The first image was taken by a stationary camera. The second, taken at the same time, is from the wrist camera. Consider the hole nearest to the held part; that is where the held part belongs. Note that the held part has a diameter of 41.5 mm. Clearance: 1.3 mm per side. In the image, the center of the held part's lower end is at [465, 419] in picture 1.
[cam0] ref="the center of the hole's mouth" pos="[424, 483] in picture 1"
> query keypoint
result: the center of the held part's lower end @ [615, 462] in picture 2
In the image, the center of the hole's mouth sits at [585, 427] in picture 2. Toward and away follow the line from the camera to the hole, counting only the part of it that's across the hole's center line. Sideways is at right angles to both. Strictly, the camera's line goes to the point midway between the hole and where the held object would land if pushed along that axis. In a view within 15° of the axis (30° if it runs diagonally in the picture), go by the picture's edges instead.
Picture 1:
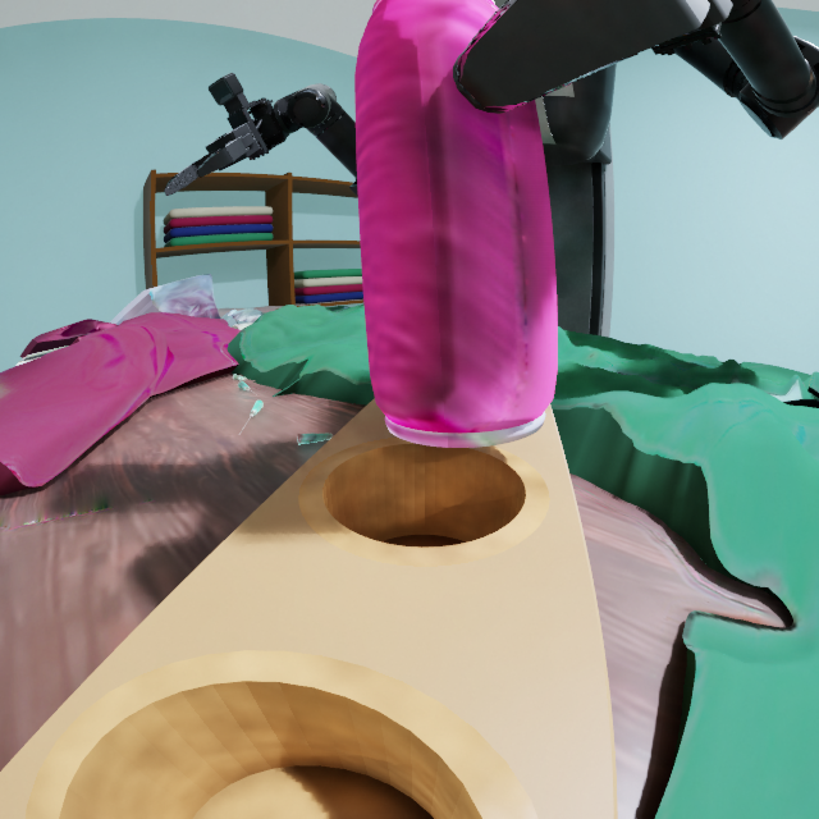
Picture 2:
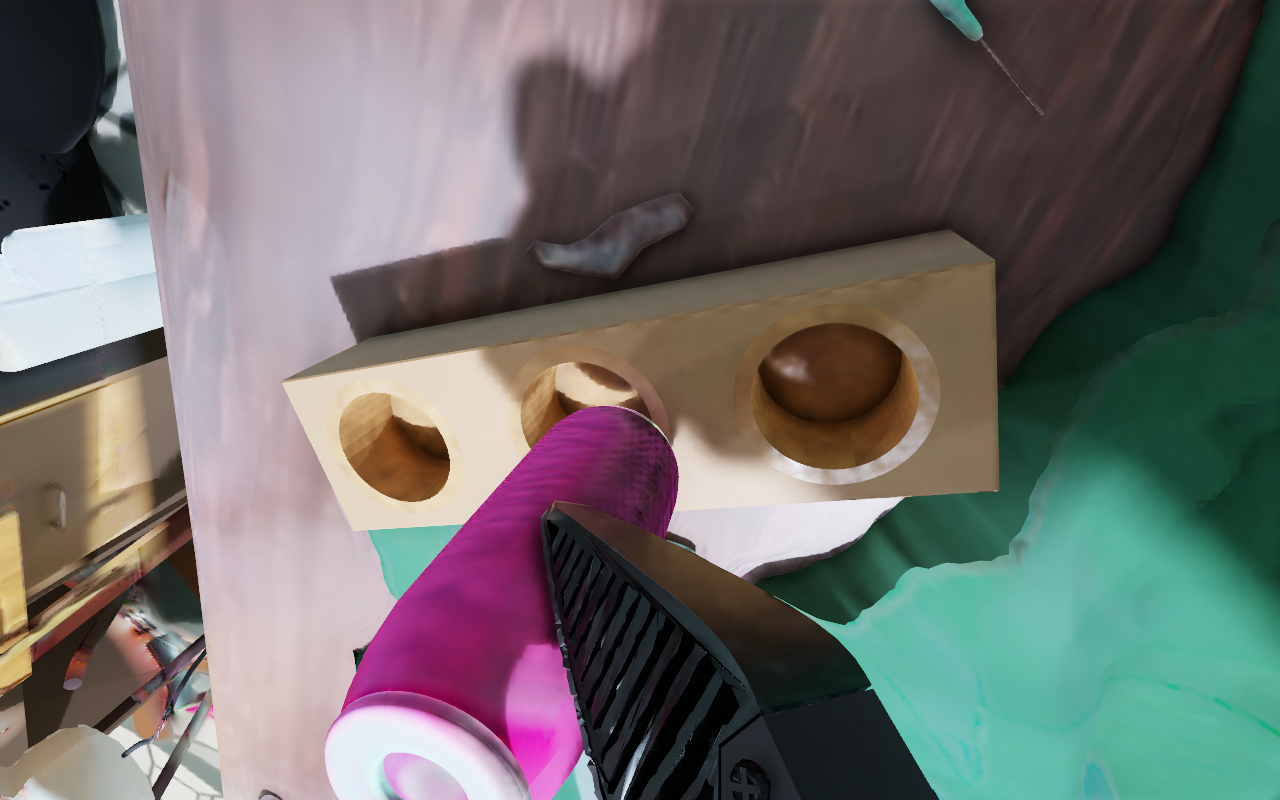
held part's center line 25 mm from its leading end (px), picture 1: [460, 309]
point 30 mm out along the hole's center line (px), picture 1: [424, 346]
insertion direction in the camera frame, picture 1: [0.01, 0.95, 0.33]
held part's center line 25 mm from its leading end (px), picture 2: [590, 504]
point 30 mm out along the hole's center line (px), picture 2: [549, 477]
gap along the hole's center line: 11.4 mm
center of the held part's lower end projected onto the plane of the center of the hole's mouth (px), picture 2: [625, 444]
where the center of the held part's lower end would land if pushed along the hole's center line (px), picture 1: [463, 463]
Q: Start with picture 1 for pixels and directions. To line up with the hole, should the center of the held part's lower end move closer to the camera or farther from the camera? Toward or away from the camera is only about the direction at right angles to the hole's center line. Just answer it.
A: closer
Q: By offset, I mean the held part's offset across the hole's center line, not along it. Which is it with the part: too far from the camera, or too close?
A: Too far from the camera, 10.4 mm.
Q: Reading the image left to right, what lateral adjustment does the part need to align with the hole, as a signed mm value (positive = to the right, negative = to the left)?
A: -8.8 mm
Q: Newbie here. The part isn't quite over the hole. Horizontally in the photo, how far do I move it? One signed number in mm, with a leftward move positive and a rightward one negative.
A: +8.8 mm
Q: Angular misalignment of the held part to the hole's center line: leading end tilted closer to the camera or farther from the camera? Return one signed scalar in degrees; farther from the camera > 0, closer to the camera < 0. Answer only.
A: -3.0
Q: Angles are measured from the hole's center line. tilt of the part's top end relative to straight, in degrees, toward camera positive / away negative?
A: -3.0°
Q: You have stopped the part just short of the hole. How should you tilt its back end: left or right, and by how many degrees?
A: Right, 3.5°
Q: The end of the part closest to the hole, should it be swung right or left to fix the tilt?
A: It should be swung left.
